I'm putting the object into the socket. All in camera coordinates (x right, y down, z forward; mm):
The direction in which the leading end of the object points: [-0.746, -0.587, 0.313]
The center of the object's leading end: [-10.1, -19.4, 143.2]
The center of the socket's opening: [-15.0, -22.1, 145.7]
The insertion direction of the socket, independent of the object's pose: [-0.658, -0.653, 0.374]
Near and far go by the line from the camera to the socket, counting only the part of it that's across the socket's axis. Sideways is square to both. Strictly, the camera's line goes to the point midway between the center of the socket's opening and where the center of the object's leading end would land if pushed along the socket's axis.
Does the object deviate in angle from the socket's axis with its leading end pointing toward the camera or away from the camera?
toward
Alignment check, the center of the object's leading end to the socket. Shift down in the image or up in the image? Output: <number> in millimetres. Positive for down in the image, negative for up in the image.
1.6
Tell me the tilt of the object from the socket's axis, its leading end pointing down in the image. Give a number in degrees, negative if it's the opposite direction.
6
